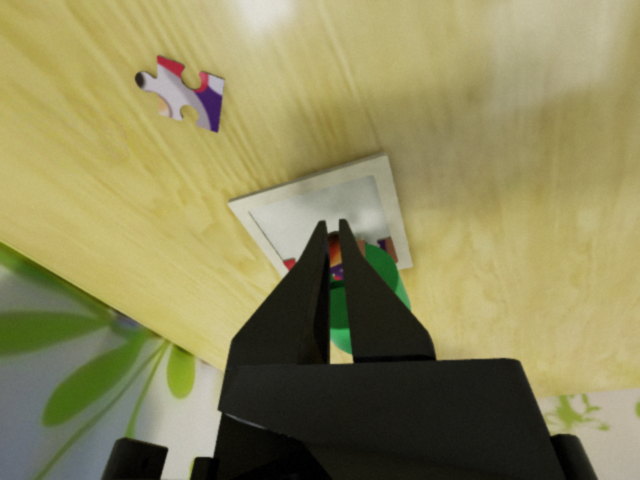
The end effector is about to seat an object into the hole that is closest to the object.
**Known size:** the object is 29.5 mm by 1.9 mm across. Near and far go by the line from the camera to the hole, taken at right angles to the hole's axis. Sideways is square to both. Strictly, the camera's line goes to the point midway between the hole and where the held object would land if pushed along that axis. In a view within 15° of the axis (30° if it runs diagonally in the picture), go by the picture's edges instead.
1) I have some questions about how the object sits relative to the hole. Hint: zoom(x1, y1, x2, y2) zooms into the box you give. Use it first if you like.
zoom(280, 180, 420, 320)
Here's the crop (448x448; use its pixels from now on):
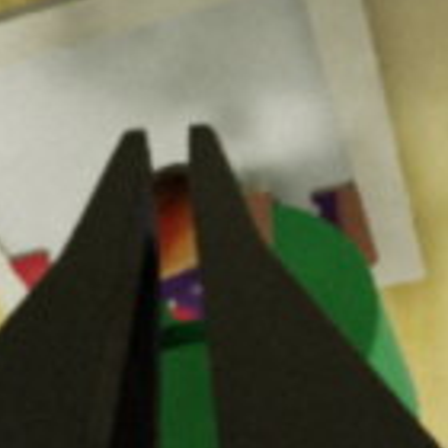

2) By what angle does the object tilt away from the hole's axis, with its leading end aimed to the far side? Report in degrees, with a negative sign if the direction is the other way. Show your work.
Leading end at [196, 315]
50 mm back along its center line: [173, 170]
If it were straight, that would be at [87, 140]
The difference has a component of 57.3 px to the near side
At about 4.16 px/mm, that's 57.3 / 4.16 = 13.8 mm
Its back end leans asin(13.8 / 50) = 16° that way, so its leading end points to the far side
=> 16

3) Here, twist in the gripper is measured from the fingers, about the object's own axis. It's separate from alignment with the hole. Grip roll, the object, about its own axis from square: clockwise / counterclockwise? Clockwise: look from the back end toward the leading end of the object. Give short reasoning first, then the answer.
Across its leading end, its midline runs from [179, 318] to [214, 311]
Square in the fingers, that would run from [178, 316] to [215, 313]
So it's rolled about 9° counterclockwise
=> counterclockwise

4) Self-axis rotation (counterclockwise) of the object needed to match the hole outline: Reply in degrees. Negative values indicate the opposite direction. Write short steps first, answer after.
Across its leading end, its midline runs from [179, 318] to [214, 311]
Matched to the hole, that would run from [178, 316] to [215, 313]
So it's rolled about 8° counterclockwise
=> -8

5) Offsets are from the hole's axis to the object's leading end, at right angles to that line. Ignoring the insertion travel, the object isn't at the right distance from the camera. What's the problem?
It's too close to the camera.

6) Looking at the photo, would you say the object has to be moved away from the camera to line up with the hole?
Yes

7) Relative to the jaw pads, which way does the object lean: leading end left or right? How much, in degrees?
0°
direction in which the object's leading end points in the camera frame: [0.13, 0.54, 0.83]
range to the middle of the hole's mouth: 20.0 cm
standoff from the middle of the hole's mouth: 11.6 mm
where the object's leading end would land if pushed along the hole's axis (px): [217, 347]
